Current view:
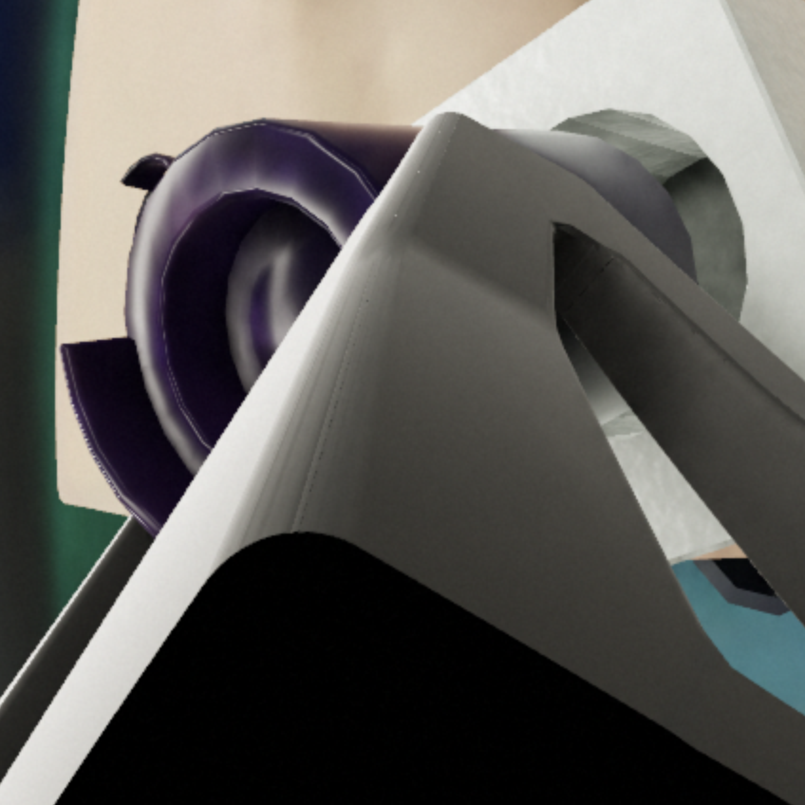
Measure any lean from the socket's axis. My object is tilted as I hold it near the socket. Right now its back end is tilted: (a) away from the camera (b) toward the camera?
b
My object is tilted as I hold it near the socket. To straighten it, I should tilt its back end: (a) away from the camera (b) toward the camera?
a
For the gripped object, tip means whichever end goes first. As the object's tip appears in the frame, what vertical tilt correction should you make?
Tip tilted down
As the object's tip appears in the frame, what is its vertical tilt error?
Tip tilted up
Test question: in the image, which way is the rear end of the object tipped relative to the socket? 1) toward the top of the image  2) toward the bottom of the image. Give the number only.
2
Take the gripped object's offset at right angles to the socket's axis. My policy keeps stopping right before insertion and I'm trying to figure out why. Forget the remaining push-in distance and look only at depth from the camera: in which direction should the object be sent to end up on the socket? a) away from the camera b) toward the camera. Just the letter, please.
b
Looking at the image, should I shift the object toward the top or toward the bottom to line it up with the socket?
Shift it toward the top of the image.
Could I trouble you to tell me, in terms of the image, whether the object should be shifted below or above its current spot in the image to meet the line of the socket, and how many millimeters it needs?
Above, 0.9 mm
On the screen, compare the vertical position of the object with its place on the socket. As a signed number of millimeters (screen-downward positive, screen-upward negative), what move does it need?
-0.9 mm
